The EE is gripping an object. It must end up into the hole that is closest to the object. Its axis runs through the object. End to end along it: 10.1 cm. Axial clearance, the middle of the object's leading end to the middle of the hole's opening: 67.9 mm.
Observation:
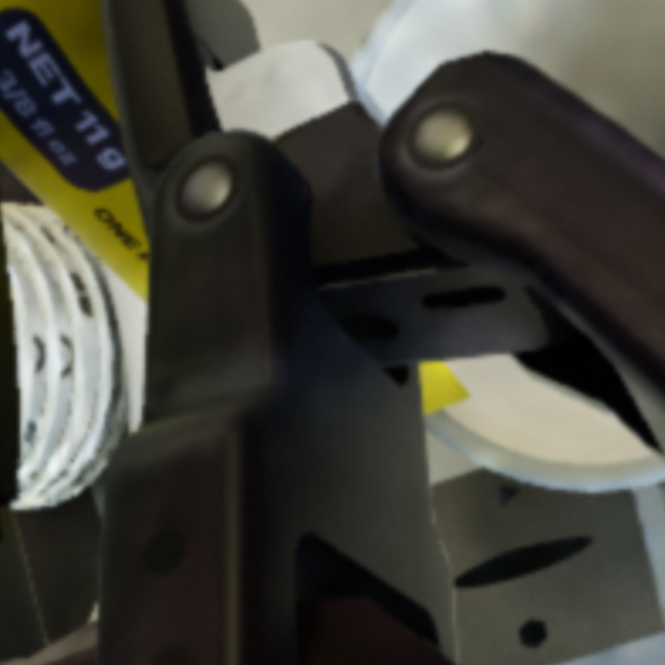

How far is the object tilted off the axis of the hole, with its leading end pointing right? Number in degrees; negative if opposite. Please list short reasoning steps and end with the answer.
Leading end at (382, 429)
50 mm back along its center line: (209, 235)
If it were straight, that would be at (214, 257)
The difference has a component of 4.4 px left
At about 7.46 px/mm, that's 4.4 / 7.46 = 0.6 mm
Its back end leans asin(0.6 / 50) = 1° that way, so its leading end points right
Final answer: 1
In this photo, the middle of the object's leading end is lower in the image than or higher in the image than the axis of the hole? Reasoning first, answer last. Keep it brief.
Leading end at (382, 429), hole at (520, 561)
Gap along the axis ≈ 67.9 mm
Pushed straight in, it lands at (527, 577)
Its miss has a component of 16.6 px down in the image
Scale that way ≈ 4.76 px/mm
Offset = 16.6 / 4.76 = 3.5 mm
Final answer: lower
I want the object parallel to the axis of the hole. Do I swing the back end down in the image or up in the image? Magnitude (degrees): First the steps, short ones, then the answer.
Leading end at (382, 429)
50 mm back along its center line: (209, 235)
If it were straight, that would be at (214, 257)
The difference has a component of 24.5 px up in the image
At about 6.32 px/mm, that's 24.5 / 6.32 = 3.9 mm
Its back end leans asin(3.9 / 50) = 4° that way, so its leading end points down in the image
Final answer: down, 4°
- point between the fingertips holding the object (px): (39, 48)
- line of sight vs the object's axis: 40°
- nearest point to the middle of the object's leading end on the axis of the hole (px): (375, 411)
